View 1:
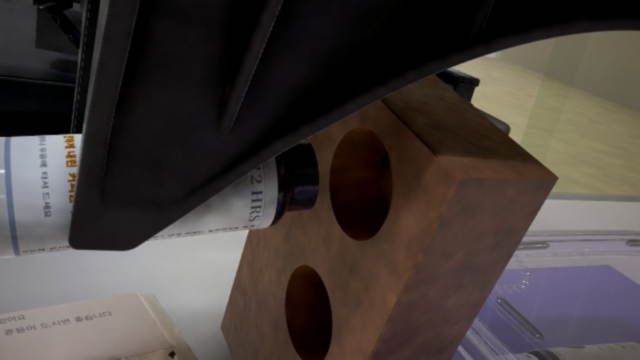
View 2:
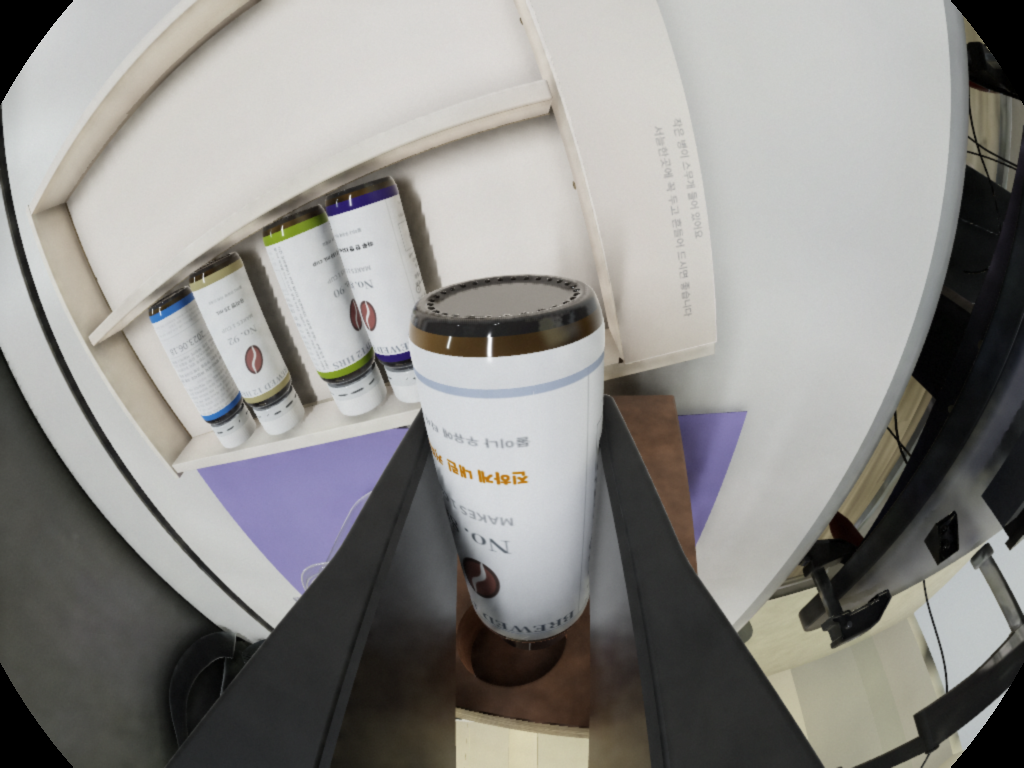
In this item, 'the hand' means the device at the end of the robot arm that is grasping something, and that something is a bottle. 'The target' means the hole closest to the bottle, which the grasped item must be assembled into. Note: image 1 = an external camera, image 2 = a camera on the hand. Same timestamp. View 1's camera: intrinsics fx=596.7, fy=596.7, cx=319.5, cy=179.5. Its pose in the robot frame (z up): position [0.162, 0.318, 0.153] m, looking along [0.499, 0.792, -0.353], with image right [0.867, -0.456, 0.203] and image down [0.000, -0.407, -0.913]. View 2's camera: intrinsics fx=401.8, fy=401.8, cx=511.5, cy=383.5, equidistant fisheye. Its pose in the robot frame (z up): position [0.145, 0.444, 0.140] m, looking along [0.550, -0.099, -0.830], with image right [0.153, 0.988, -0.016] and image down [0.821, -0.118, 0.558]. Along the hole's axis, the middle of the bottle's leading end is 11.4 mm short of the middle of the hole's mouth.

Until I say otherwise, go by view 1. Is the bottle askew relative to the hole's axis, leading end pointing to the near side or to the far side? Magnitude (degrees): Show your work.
If it were straight, the bottle would be seen about 62° from end-on
It's seen about 68° from end-on
Its rear end leans 68 - 62 = 6° to the far side, so its leading end points to the near side
Answer: 6° to the near side
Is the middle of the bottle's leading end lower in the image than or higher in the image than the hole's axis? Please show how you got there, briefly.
Leading end at (304, 173), hole at (358, 184)
Gap along the axis ≈ 11.4 mm
Pushed straight in, it lands at (344, 174)
Its miss has a component of 10.0 px toward the top of the picture
Scale that way ≈ 4.04 px/mm
Offset = 10.0 / 4.04 = 2.5 mm
Answer: Higher
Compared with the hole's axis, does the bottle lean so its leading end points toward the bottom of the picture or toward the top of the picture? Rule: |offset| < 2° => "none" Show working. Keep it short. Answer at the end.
Leading end at (304, 173)
50 mm back along its center line: (83, 190)
If it were straight, that would be at (85, 172)
The difference has a component of 18.7 px toward the bottom of the picture
At about 4.88 px/mm, that's 18.7 / 4.88 = 3.8 mm
Its rear end leans asin(3.8 / 50) = 4° that way, so its leading end points toward the top of the picture
Answer: Up
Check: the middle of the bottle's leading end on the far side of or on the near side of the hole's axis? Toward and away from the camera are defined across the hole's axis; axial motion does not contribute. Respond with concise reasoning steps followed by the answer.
View 1: leading end at (304, 173), hole at (358, 184)
View 2: leading end at (532, 615), hole at (510, 635)
Let g be the gap along the axis, d the offset away from view 1's camera, and s the offset downward in view 1
s ≈ -2.5 mm
In view 1 it looks 13.0 mm out along the axis: 0.83 g + 0.55 d + 0.01 s = 13.0
In view 2 it looks 6.3 mm across the axis (right is positive): 1.0 d = 6.3
Solving: g = 11.5 mm, d = 6.3 mm
Answer: Far side
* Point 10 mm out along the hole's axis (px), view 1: (322, 184)
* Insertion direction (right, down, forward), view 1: [0.87, 0.00, 0.50]
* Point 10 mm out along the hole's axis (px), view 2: (503, 620)
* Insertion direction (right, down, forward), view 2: [0.15, 0.82, 0.55]
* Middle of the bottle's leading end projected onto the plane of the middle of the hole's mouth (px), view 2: (537, 632)
